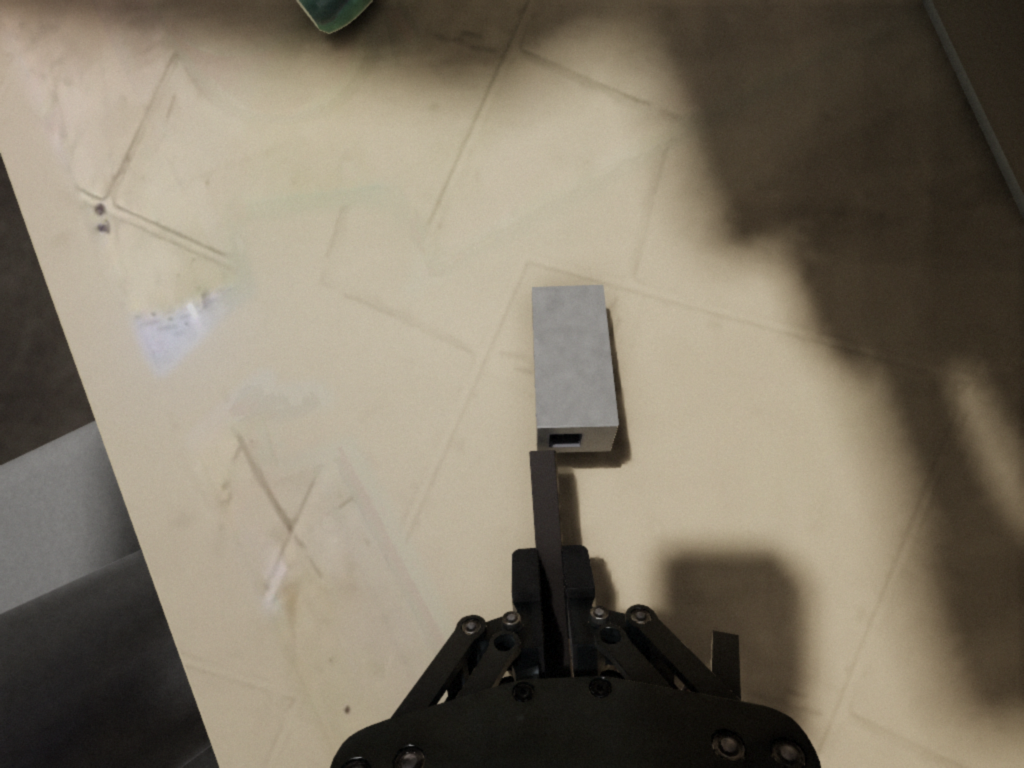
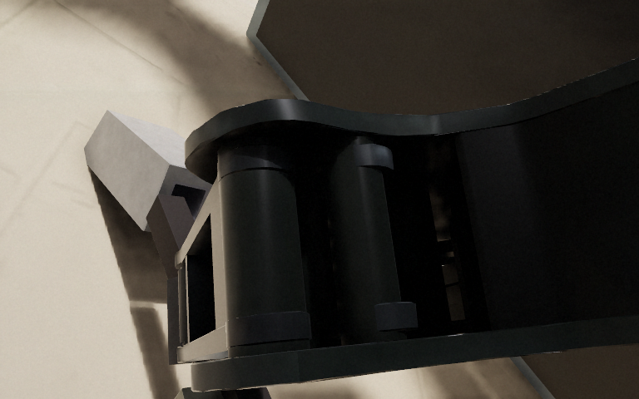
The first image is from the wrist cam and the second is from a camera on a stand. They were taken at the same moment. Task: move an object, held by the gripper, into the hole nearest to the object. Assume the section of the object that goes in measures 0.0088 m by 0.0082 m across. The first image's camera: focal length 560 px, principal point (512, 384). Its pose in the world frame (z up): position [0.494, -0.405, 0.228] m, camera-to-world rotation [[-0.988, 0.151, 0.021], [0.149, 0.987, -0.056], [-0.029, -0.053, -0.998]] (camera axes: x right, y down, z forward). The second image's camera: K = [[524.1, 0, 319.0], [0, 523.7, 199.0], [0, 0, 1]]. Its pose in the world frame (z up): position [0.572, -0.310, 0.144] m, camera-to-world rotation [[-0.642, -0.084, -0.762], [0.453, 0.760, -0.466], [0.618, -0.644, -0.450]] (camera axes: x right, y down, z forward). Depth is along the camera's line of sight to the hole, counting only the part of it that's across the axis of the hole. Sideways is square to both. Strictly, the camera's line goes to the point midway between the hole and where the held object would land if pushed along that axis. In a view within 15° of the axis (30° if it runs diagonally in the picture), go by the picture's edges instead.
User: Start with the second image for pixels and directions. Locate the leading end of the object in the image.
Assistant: (164, 206)
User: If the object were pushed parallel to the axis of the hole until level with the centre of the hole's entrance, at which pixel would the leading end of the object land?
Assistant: (160, 202)
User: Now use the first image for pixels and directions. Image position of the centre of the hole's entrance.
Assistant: (565, 440)
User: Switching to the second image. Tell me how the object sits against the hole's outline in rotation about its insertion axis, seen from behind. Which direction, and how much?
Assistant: Counterclockwise, 6 degrees
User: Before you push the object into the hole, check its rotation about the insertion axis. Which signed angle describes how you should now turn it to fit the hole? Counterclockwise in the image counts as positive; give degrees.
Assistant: -6°
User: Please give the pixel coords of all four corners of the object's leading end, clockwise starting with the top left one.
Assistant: (157, 193), (184, 196), (172, 219), (145, 217)
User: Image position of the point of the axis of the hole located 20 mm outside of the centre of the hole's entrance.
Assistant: (217, 235)
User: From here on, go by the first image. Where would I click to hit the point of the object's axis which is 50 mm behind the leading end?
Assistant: (552, 619)
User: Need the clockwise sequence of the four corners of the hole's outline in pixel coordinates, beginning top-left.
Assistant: (549, 434), (582, 433), (580, 446), (549, 447)
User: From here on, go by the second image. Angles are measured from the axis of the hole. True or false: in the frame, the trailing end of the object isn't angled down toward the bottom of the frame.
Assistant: False
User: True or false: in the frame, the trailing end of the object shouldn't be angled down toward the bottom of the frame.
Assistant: True
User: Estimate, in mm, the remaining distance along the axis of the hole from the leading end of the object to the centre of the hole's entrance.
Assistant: 2.7 mm
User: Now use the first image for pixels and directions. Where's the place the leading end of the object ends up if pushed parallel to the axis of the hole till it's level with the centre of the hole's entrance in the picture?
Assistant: (542, 442)
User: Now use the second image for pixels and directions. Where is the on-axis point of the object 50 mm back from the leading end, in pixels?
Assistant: (227, 371)
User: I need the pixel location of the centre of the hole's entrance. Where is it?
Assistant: (184, 204)
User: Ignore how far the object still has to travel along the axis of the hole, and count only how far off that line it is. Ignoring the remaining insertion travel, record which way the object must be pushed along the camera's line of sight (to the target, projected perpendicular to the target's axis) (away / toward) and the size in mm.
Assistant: Away, 5.6 mm
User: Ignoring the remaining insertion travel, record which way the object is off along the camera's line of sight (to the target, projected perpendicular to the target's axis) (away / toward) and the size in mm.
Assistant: Toward, 5.6 mm
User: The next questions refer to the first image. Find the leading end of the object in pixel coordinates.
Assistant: (543, 450)
